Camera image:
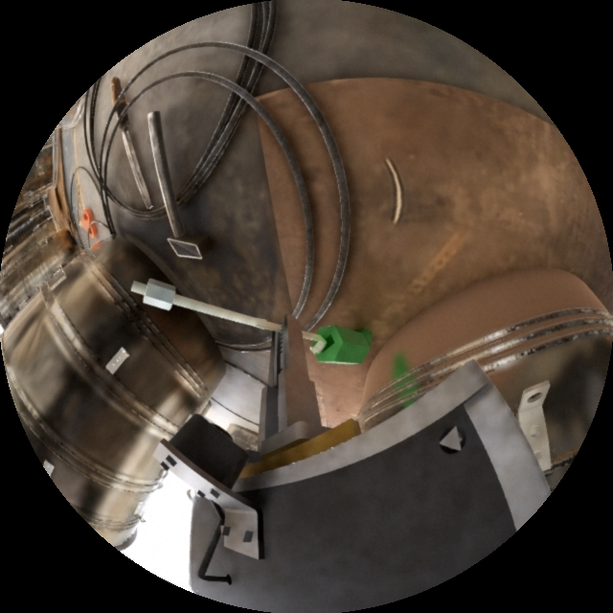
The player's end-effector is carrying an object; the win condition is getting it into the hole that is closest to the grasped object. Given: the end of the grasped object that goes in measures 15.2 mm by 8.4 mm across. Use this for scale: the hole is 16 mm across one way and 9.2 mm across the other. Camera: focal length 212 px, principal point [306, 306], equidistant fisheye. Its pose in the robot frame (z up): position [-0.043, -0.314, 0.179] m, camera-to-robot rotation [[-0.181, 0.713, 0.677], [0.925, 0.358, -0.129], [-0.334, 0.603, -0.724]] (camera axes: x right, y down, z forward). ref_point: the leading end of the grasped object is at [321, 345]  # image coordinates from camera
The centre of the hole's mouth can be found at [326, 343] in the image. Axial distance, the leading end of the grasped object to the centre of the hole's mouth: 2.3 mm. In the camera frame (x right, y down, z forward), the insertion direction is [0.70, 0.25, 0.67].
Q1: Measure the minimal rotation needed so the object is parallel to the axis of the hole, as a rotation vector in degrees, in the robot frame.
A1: [0, 0, 0]
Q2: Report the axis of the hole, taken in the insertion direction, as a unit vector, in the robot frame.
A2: [0.50, 0.65, -0.57]
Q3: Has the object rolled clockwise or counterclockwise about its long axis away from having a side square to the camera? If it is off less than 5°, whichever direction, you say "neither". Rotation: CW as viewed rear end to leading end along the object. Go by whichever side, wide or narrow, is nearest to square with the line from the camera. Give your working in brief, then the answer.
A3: Across its leading end, its midline runs from [317, 350] to [325, 339]
Square to the camera, that would run from [319, 352] to [322, 338]
So it's rolled about 28° clockwise
Answer: Clockwise
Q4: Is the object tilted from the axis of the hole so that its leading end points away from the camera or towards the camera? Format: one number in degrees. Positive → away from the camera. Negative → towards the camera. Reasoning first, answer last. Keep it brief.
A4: Leading end at [321, 345]
50 mm back along its center line: [275, 335]
If it were straight, that would be at [275, 336]
The difference has a component of 0.1 px away from the camera
At about 0.82 px/mm, that's 0.1 / 0.82 = 0.1 mm
Its rear end leans asin(0.1 / 50) = 0° that way
Answer: 0
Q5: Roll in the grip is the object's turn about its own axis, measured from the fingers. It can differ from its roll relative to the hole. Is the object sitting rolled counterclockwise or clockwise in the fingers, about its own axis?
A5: Counterclockwise
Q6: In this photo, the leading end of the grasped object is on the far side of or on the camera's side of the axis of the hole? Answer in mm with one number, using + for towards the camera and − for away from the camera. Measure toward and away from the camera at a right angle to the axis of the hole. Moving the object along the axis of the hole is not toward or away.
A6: -3.3
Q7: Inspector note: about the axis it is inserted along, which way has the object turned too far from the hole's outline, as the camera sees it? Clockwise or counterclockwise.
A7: counterclockwise
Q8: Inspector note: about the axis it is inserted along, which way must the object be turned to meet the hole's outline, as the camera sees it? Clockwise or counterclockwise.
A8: clockwise
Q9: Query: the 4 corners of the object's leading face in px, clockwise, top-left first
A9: [322, 337], [327, 342], [320, 353], [315, 348]
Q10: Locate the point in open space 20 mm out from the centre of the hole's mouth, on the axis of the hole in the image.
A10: [310, 340]
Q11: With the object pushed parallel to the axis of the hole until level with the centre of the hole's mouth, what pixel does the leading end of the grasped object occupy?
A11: [323, 345]
